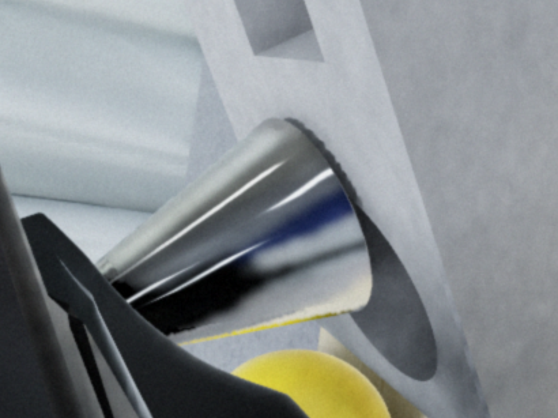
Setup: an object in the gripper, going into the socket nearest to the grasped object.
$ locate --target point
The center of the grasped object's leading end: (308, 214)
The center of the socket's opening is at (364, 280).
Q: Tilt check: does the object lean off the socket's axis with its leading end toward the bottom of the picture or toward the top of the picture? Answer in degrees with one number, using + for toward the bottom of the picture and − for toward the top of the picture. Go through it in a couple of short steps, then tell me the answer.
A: Leading end at (308, 214)
30 mm back along its center line: (172, 280)
If it were straight, that would be at (173, 286)
The difference has a component of 4.9 px toward the top of the picture
At about 5.4 px/mm, that's 4.9 / 5.4 = 0.9 mm
Its rear end leans asin(0.9 / 30) = 2° that way, so its leading end points toward the bottom of the picture
Final answer: 2
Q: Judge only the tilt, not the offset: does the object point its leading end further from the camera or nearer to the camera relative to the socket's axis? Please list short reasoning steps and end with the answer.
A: If it were straight, the object would be seen about 73° from end-on
It's seen about 69° from end-on
Its rear end leans 73 - 69 = 4° nearer to the camera, so its leading end points further from the camera
Final answer: further
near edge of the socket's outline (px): (404, 267)
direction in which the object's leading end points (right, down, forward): [0.87, -0.38, 0.31]
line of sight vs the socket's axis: 71°
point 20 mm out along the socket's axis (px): (277, 331)
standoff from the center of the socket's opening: 3.4 mm
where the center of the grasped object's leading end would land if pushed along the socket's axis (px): (323, 207)
